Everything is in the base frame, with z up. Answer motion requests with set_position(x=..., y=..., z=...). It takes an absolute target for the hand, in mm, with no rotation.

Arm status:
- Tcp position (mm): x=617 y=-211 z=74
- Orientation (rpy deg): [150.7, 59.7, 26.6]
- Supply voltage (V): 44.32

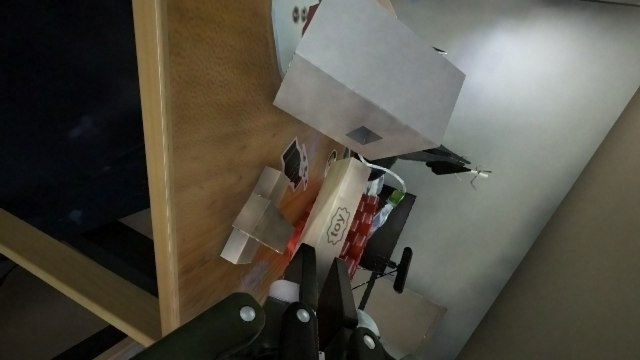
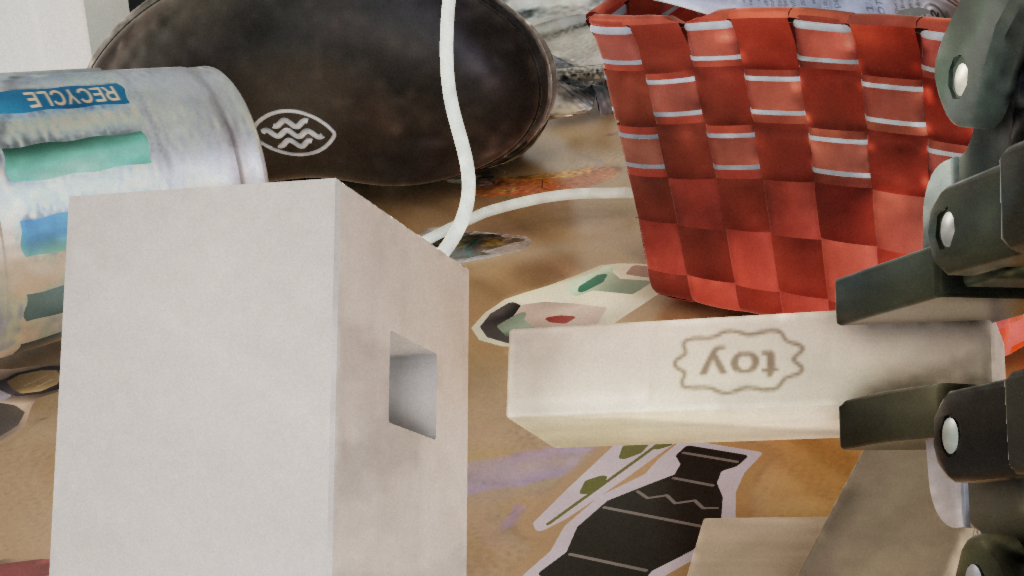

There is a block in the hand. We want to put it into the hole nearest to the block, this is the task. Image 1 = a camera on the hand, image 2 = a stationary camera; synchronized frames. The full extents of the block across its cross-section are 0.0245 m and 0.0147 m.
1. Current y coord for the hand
-211

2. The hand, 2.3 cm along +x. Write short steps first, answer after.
Now at x=617 y=-211 z=74
Move by x=23 y=0 z=0
x: 617 + 23 = 640
y: -211 + 0 = -211
z: 74 + 0 = 74
=> set_position(x=640, y=-211, z=74)

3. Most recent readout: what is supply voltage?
44.32 V
